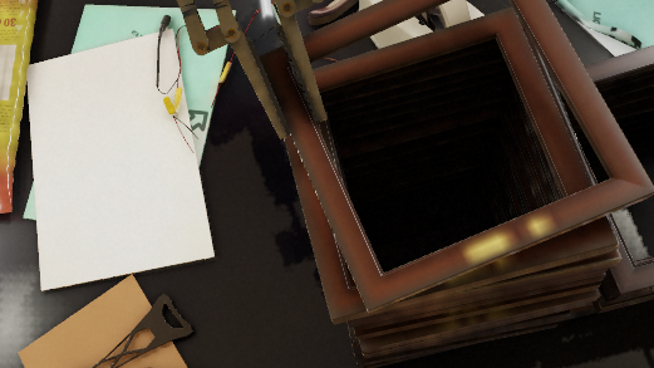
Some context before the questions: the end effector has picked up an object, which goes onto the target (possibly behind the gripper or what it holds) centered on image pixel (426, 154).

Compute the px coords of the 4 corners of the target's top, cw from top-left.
[269, 82], [513, 5], [619, 243], [331, 320]
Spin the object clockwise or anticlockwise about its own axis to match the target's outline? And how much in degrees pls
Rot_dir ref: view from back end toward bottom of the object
clockwise, 8°
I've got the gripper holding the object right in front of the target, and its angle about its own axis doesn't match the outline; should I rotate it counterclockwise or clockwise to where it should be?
Rotate it 8° clockwise.
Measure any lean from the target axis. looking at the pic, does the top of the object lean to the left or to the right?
right
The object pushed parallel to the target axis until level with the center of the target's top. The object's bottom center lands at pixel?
[440, 144]
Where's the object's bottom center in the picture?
[441, 127]
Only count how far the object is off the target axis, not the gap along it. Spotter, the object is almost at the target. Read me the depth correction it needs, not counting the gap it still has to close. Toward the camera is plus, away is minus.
+7.8 mm
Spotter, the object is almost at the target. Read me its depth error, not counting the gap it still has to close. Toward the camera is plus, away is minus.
-7.8 mm
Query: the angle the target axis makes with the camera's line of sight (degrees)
26°
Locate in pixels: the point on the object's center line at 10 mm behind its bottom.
[442, 121]
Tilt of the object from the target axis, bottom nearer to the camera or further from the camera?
further
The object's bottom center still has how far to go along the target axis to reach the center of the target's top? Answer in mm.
23.2 mm
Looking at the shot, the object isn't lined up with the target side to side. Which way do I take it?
Left
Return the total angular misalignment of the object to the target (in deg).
8°
